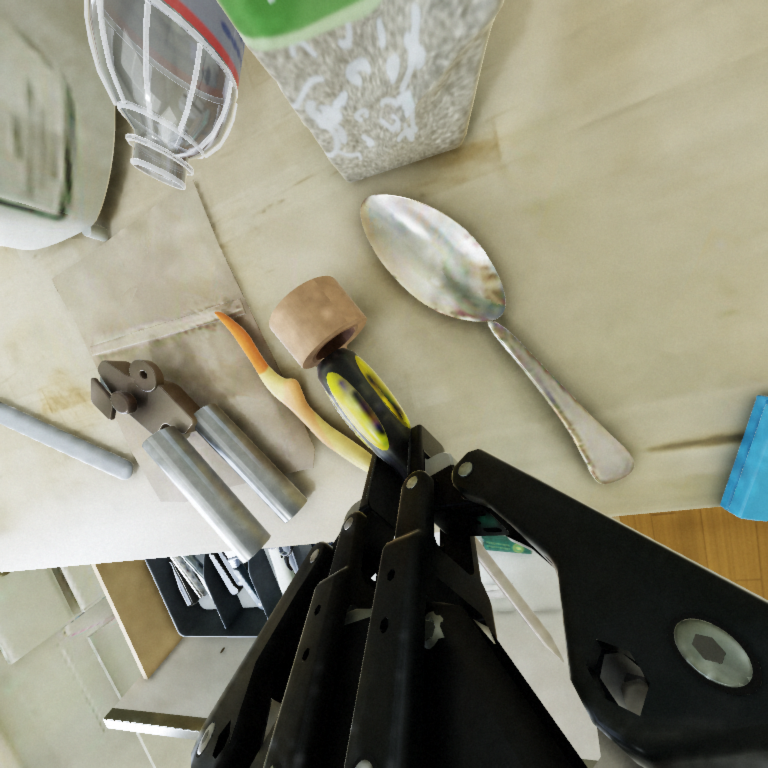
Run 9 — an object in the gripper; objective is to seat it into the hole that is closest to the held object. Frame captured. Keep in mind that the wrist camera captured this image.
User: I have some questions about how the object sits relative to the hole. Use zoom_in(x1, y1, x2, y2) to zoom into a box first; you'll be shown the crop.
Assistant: zoom_in(240, 280, 460, 500)
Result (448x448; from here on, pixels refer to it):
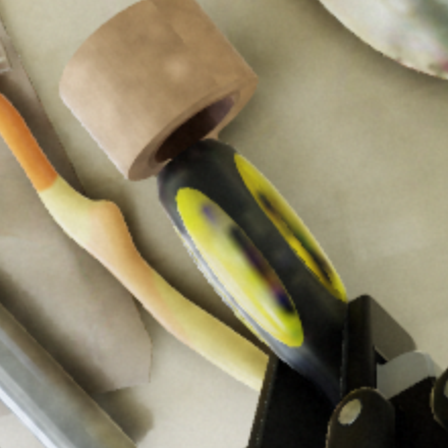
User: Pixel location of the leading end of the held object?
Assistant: [183, 156]
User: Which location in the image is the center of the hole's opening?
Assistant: [195, 130]
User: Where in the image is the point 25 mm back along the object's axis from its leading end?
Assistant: [242, 233]
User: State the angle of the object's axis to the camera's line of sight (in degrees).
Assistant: 76
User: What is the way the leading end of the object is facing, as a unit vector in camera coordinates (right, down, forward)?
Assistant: [-0.61, -0.79, 0.02]
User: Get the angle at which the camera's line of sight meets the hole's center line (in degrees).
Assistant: 77
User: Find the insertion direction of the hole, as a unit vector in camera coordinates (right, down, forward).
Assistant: [-0.63, -0.78, -0.01]
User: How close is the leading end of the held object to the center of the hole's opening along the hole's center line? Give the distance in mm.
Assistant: 2.7 mm
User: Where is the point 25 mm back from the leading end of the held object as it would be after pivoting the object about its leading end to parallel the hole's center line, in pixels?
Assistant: [244, 231]
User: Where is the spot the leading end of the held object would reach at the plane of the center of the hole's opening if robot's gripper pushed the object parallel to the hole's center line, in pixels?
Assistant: [176, 148]
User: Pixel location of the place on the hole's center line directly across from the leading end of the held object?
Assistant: [202, 138]
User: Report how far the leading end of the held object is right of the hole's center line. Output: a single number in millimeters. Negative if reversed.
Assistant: -6.5
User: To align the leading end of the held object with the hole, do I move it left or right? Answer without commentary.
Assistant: right
